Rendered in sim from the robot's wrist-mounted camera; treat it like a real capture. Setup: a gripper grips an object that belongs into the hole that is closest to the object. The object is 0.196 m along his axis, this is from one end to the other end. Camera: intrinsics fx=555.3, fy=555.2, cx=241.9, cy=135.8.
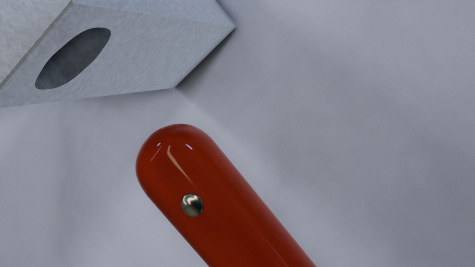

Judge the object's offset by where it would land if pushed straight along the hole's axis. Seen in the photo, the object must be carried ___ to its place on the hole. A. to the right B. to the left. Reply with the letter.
B
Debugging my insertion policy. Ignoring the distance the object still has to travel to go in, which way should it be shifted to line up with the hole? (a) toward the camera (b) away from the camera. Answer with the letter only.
b
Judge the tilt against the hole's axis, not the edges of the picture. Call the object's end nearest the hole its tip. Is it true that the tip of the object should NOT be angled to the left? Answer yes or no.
yes
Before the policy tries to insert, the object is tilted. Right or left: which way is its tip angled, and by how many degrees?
Left, 2 degrees
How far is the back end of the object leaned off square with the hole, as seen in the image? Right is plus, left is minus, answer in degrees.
2°
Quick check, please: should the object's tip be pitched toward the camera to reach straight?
No
